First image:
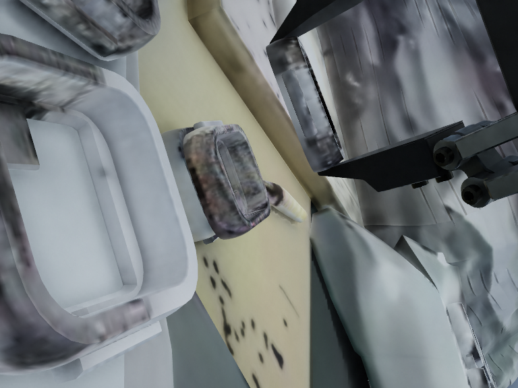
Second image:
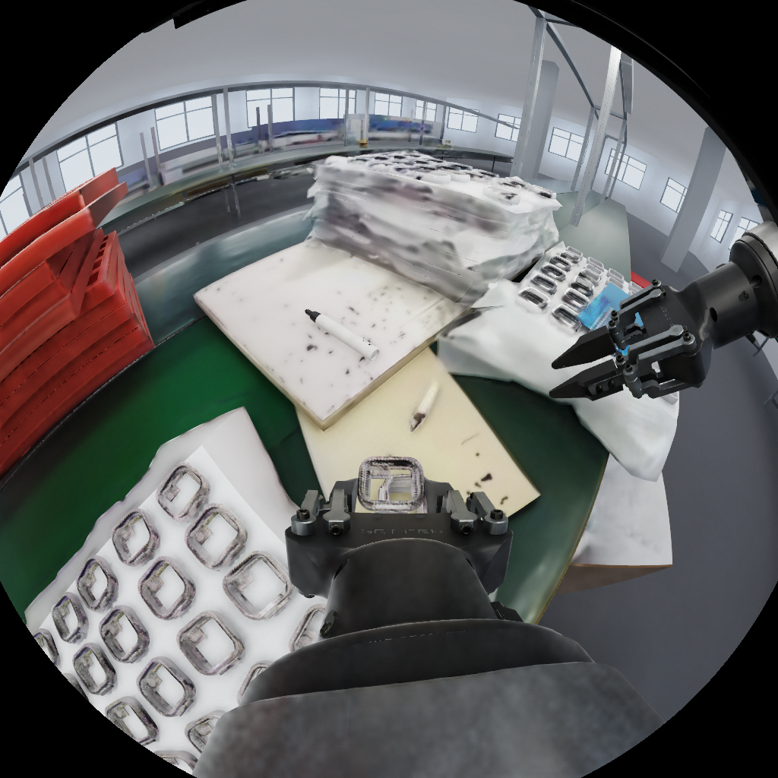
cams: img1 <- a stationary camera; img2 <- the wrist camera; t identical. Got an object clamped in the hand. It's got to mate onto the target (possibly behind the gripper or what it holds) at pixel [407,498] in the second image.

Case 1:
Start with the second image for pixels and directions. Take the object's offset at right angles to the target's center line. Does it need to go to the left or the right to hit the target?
right
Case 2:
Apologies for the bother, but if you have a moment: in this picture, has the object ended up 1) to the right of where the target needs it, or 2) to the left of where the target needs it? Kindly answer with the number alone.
2
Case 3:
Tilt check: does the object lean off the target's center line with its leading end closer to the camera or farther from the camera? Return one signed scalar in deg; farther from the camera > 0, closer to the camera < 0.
-5
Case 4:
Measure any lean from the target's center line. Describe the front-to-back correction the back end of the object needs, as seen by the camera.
Leaning toward the camera
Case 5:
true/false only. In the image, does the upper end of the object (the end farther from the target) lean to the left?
true
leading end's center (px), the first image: (293, 110)
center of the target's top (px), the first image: (244, 173)
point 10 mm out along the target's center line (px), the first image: (267, 164)
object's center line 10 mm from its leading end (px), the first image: (318, 100)
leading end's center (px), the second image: (390, 486)
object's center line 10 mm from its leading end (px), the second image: (391, 480)
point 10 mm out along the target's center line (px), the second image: (409, 495)
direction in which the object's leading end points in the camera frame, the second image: [-0.04, 0.71, 0.70]
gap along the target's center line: 27 mm
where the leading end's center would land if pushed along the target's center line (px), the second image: (388, 497)
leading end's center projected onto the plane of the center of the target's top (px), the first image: (230, 134)
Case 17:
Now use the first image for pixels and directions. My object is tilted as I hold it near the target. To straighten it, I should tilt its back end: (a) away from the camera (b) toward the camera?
b
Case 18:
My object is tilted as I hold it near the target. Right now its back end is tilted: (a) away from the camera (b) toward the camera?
a
